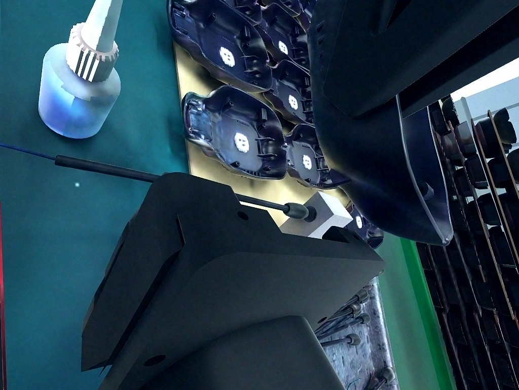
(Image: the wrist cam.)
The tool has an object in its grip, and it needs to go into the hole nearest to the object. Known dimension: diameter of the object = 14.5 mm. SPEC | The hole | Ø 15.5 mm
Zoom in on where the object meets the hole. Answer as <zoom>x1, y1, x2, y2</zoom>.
<zoom>240, 160, 340, 260</zoom>
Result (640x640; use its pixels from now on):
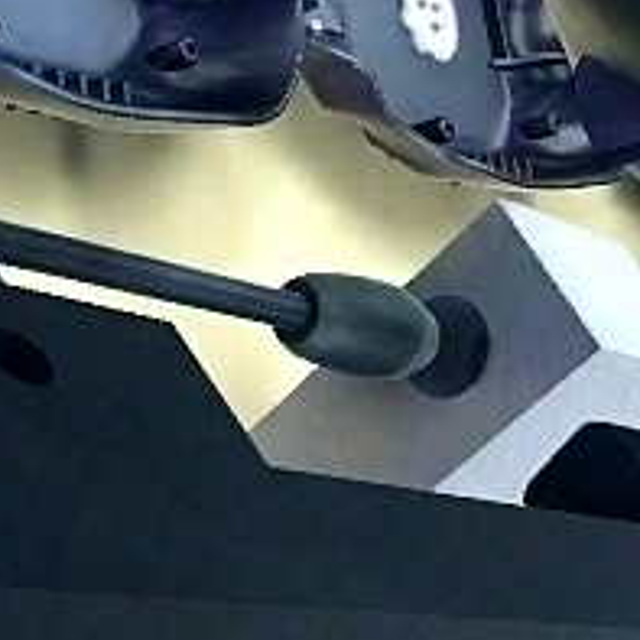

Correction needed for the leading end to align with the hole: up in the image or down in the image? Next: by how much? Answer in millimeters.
Down, 0.1 mm

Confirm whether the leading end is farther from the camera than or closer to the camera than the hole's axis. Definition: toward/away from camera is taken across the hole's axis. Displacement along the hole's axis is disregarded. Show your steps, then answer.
Leading end at (413,339), hole at (443,346)
Gap along the axis ≈ 2.3 mm
Pushed straight in, it lands at (422,341)
Its miss has a component of 22.4 px farther from the camera
Scale that way ≈ 5.6 px/mm
Offset = 22.4 / 5.6 = 4.0 mm
Final answer: Farther
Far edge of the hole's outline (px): (401,336)
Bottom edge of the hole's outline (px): (432,398)
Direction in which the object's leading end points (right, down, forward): [0.72, 0.18, 0.67]
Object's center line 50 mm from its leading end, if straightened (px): (183,285)
